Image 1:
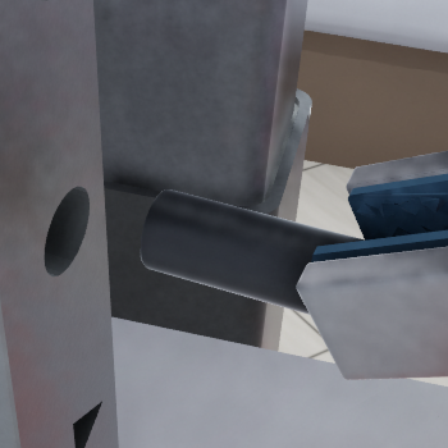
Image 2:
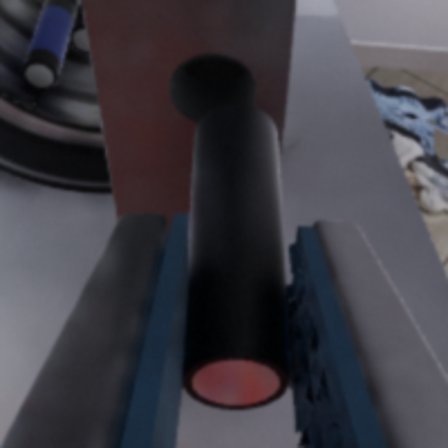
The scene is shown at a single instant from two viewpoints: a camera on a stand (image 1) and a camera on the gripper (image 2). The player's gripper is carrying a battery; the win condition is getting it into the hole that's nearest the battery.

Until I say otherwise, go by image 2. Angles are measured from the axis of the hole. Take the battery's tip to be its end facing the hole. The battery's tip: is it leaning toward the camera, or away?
away

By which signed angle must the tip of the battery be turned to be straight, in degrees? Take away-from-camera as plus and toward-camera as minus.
-1.6°

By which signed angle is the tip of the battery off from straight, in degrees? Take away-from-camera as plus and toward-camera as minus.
+1.6°

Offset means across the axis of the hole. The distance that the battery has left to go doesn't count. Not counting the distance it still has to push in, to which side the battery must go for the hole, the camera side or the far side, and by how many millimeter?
To the far side, 2.6 mm.

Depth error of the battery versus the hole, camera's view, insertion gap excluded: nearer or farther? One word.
nearer

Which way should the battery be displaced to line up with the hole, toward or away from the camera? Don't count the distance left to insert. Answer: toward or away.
away

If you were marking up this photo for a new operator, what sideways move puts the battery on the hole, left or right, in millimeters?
Left, 4.5 mm
